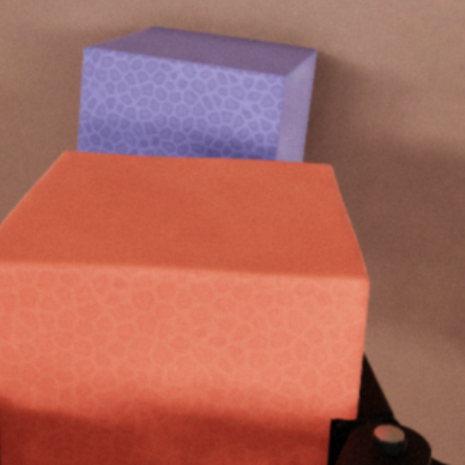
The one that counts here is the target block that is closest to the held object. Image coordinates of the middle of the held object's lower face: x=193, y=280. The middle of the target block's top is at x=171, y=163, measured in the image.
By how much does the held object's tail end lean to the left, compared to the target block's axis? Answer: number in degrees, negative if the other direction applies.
-12

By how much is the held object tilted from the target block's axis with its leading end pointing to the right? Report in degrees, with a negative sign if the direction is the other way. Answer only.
-12

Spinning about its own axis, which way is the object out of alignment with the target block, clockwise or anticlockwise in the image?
It's out anticlockwise.

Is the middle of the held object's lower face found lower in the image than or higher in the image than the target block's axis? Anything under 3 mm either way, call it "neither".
lower

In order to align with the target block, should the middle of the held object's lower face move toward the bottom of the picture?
no

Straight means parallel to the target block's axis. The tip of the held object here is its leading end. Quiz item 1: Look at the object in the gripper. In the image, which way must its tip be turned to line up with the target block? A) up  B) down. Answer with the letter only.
B

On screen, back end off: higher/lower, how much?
Lower, 2°

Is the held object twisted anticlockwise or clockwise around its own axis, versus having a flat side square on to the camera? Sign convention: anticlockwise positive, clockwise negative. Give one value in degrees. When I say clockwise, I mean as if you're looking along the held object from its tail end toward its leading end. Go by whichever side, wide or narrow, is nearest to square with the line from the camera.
8

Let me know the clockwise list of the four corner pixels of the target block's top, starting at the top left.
x=80, y=44, x=287, y=76, x=261, y=280, x=68, y=241

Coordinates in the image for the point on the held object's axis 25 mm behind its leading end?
x=182, y=334

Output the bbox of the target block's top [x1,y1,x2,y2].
[68, 44, 287, 280]

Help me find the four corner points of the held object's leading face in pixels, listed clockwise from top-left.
x=62, y=148, x=332, y=162, x=313, y=402, x=64, y=389

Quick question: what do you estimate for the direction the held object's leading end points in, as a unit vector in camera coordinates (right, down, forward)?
[0.02, -0.24, 0.97]

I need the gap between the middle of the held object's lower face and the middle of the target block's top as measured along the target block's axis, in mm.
43.8

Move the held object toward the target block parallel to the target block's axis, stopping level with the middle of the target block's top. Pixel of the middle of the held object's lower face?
x=236, y=219

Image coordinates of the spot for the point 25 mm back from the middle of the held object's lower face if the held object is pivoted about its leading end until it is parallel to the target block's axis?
x=157, y=330

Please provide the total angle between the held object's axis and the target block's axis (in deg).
12
